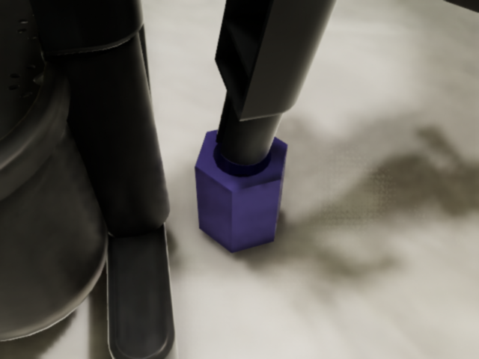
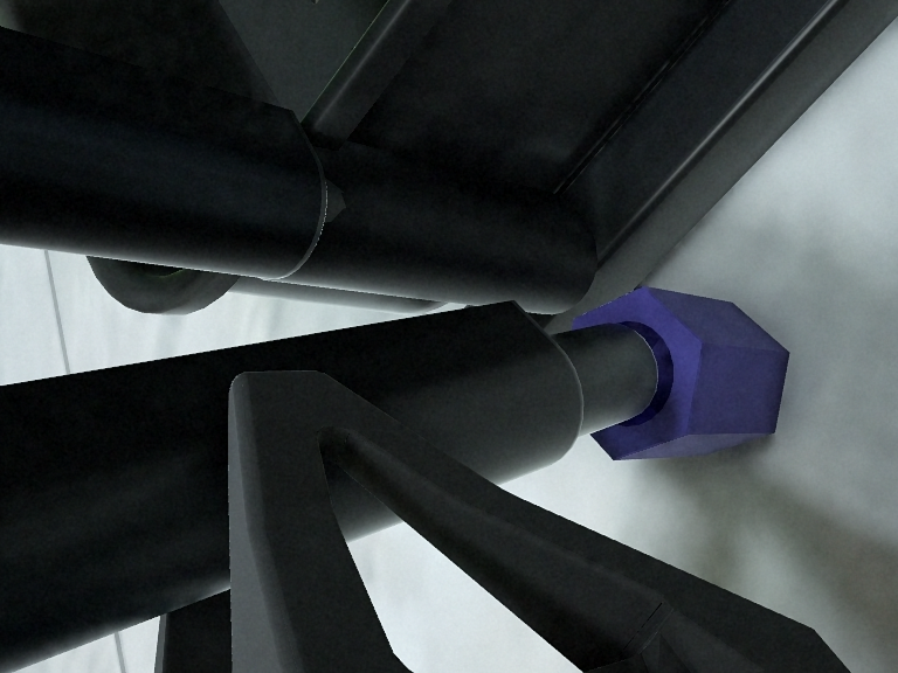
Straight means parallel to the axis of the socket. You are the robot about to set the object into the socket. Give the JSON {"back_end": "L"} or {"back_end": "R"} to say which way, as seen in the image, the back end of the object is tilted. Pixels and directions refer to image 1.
{"back_end": "R"}

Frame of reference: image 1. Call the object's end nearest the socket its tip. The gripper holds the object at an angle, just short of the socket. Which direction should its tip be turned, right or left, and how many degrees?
Right, 10 degrees

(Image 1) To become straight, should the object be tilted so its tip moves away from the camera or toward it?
It should be tilted so its tip moves toward the camera.

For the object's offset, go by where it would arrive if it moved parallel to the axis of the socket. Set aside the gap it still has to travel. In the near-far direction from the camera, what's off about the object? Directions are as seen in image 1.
It's too far from the camera.
